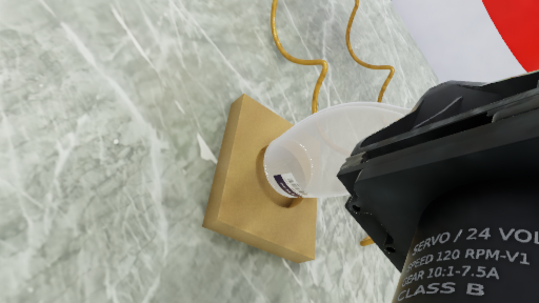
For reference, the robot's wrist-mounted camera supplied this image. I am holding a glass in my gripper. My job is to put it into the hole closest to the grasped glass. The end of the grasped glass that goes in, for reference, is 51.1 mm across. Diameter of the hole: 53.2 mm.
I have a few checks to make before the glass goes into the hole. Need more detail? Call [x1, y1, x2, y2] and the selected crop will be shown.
[240, 90, 390, 240]
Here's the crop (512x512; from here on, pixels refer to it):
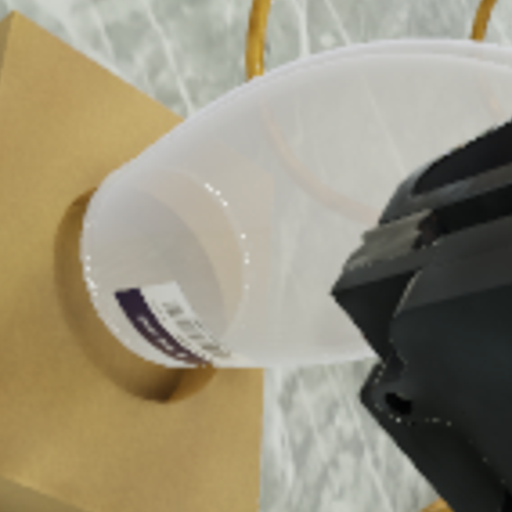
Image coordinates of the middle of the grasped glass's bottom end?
(167, 261)
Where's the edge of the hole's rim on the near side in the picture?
(69, 328)
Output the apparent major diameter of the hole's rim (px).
230
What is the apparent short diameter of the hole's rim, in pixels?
156
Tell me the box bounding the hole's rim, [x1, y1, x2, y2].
[52, 184, 225, 401]
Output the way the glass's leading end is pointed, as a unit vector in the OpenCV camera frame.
[-0.56, 0.24, 0.80]
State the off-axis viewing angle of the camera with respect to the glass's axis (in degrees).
39
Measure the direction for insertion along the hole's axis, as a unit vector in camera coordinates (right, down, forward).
[-0.64, 0.37, 0.68]
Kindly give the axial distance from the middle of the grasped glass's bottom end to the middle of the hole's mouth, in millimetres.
7.3
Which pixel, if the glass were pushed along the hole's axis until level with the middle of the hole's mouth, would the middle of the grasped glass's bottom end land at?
(146, 272)
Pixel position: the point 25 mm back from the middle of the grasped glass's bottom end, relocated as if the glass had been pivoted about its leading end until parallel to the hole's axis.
(245, 222)
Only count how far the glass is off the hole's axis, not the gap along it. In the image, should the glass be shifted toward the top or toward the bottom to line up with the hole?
Toward the bottom
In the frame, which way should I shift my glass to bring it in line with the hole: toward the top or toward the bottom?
bottom
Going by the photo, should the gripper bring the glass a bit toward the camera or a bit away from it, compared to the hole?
A bit toward the camera, 3.6 mm.
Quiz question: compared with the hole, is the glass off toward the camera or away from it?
Away from it
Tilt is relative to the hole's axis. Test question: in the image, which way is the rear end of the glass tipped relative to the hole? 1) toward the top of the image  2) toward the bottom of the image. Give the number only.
2
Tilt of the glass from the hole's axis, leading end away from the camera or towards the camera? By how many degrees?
10 degrees away
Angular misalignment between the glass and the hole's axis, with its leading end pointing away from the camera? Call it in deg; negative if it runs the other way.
10
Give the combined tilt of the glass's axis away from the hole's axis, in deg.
11
